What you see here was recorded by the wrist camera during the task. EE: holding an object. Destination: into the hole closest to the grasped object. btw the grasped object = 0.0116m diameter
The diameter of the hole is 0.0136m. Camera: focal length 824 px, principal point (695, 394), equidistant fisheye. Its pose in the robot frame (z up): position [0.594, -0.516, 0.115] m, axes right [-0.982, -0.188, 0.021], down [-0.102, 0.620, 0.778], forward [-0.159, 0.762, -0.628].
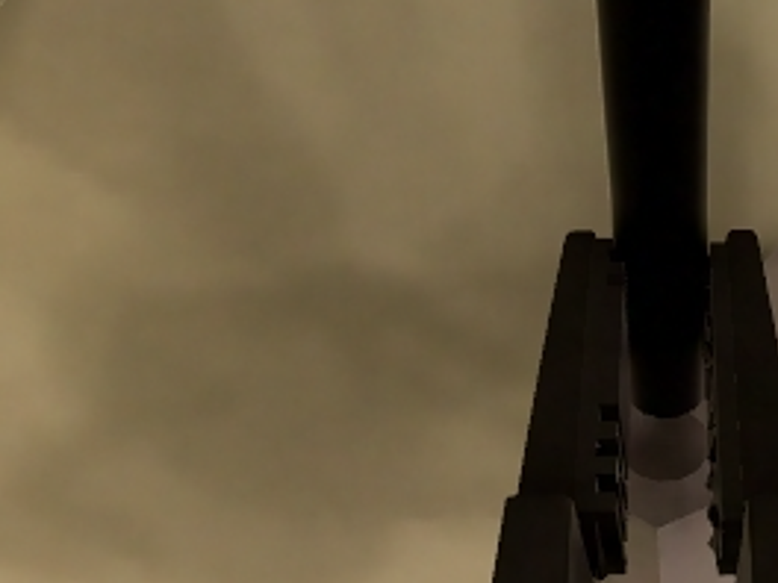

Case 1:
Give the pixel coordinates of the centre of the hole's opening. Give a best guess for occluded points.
(664, 443)
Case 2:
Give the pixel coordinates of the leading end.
(666, 387)
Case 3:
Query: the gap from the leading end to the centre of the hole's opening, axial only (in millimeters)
7.9
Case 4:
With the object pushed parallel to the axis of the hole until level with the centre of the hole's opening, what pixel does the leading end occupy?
(667, 420)
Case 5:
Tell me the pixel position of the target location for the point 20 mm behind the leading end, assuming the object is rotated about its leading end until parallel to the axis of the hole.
(663, 286)
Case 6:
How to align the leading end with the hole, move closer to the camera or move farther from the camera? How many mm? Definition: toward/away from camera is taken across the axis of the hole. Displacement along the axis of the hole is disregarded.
4.1 mm closer
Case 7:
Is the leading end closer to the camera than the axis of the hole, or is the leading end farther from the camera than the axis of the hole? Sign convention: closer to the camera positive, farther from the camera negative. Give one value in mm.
-4.1
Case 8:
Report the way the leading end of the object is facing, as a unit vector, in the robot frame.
[-0.19, 0.98, 0.03]
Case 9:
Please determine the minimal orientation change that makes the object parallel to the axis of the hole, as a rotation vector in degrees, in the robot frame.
[-2, 0, -1]
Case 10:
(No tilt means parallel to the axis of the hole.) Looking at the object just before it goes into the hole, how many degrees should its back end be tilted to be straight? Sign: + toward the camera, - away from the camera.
+2°
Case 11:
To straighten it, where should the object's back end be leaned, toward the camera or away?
It should be leaned toward the camera.
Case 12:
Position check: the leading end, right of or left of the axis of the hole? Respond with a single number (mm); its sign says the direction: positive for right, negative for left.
+0.5
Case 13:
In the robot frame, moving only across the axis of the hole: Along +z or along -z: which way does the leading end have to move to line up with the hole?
+z
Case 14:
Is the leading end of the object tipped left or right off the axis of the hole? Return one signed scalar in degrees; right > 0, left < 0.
+1
